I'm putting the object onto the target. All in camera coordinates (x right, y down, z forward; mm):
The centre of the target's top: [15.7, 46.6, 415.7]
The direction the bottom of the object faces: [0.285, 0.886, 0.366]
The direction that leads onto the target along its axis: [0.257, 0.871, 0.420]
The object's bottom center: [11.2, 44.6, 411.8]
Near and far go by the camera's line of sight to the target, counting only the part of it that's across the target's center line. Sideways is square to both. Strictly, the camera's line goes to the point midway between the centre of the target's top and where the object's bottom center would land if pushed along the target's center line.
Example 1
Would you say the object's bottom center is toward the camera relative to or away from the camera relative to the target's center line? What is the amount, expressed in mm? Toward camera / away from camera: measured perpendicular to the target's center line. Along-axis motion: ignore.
Toward, 2.3 mm
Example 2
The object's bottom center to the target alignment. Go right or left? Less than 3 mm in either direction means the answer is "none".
Right
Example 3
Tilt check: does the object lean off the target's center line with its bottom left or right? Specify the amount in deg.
Right, 1°
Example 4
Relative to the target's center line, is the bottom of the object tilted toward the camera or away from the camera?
Toward
